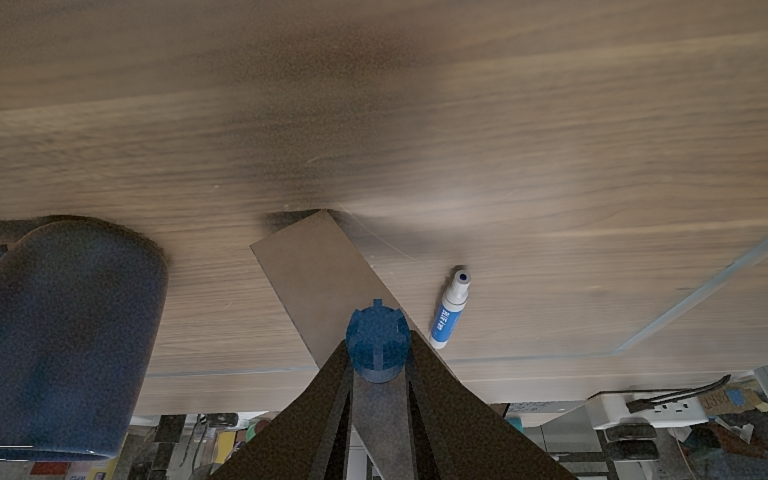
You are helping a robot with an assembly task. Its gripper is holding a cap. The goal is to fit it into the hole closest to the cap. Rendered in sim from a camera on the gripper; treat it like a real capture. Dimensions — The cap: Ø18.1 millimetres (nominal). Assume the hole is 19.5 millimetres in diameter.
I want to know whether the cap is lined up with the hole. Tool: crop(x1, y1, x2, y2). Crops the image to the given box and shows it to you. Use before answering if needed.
crop(290, 270, 470, 450)
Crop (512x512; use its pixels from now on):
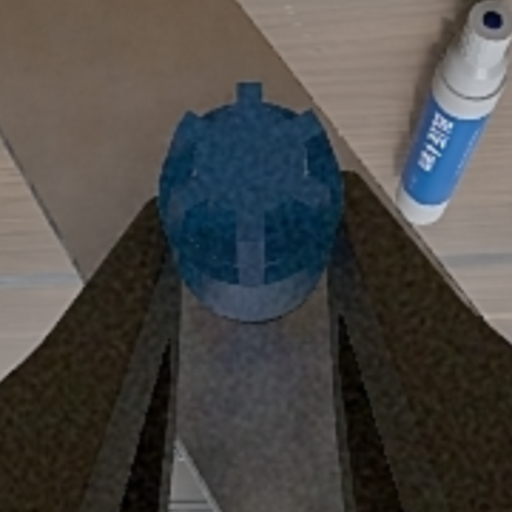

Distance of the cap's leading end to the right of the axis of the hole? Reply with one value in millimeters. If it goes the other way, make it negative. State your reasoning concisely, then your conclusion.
Leading end at [251, 239], hole at [253, 249]
Gap along the axis ≈ 24.4 mm
Pushed straight in, it lands at [251, 295]
Its miss has a component of 1.5 px to the left
Scale that way ≈ 7.34 px/mm
Offset = 1.5 / 7.34 = 0.2 mm
Answer: -0.2

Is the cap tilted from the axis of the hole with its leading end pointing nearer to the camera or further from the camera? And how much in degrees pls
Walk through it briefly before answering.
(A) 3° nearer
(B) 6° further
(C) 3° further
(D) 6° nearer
If it were straight, the cap would be seen about 17° from end-on
It's seen about 14° from end-on
Its tail end leans 17 - 14 = 3° nearer to the camera, so its leading end points further from the camera
Answer: C

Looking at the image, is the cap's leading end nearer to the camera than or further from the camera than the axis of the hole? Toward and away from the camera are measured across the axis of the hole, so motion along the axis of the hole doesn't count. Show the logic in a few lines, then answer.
Leading end at [251, 239], hole at [253, 249]
Gap along the axis ≈ 24.4 mm
Pushed straight in, it lands at [251, 295]
Its miss has a component of 46.6 px nearer to the camera
Scale that way ≈ 7.51 px/mm
Offset = 46.6 / 7.51 = 6.2 mm
Answer: Nearer

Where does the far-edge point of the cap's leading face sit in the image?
[252, 162]

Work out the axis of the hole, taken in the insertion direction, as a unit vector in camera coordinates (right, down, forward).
[-0.01, 0.58, 0.82]

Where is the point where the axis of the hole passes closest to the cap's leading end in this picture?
[253, 186]
